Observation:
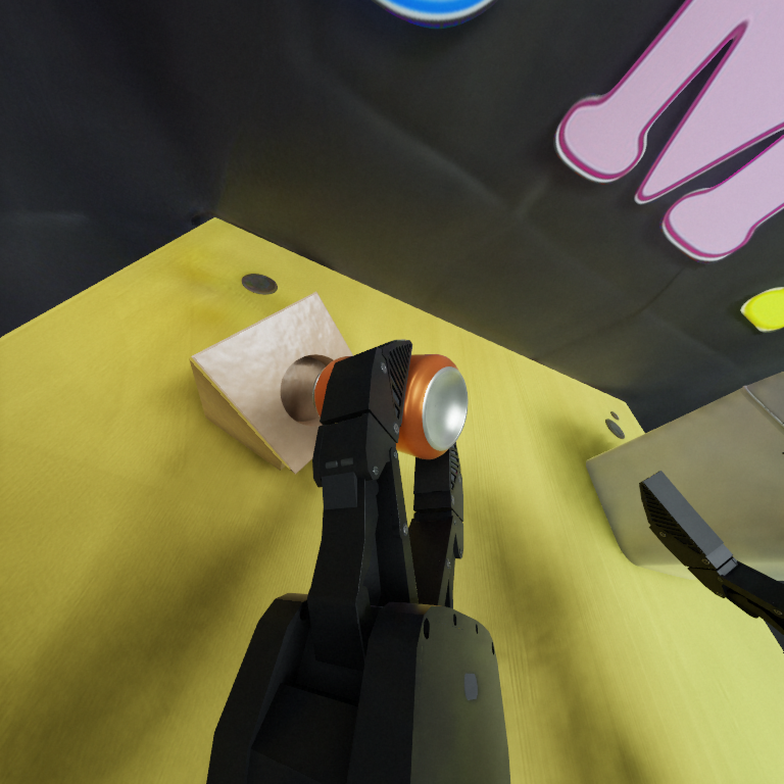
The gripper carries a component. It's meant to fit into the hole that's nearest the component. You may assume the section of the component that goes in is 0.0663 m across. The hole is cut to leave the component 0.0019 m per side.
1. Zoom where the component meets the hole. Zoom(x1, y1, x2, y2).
zoom(150, 250, 440, 540)
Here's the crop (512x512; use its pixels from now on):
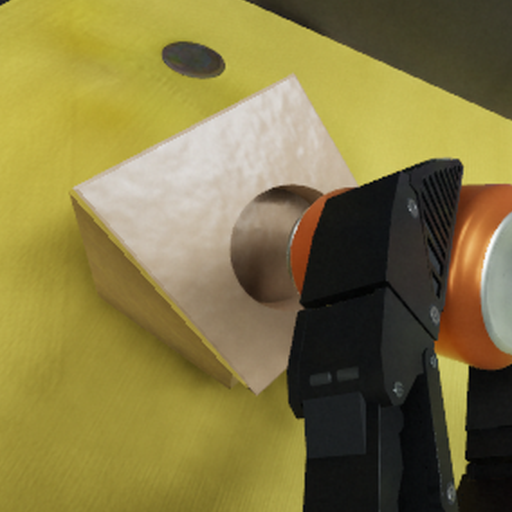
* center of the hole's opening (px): (296, 248)
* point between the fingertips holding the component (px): (468, 229)
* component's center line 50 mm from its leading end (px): (398, 262)
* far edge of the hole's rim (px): (351, 255)
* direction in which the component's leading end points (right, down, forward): [-0.72, -0.08, 0.68]
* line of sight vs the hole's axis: 24°
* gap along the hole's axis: 27 mm
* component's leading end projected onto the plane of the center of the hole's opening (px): (309, 249)
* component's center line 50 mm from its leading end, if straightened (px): (388, 259)
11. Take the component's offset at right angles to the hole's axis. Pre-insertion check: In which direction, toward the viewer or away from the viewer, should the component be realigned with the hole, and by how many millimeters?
Toward the viewer, 8 mm
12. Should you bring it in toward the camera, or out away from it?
In toward the camera
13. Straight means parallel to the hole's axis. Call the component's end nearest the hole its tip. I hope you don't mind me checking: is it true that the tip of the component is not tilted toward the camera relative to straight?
No
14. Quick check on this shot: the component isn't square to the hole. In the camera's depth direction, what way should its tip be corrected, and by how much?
Away from the camera, 7°
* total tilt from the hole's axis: 7°
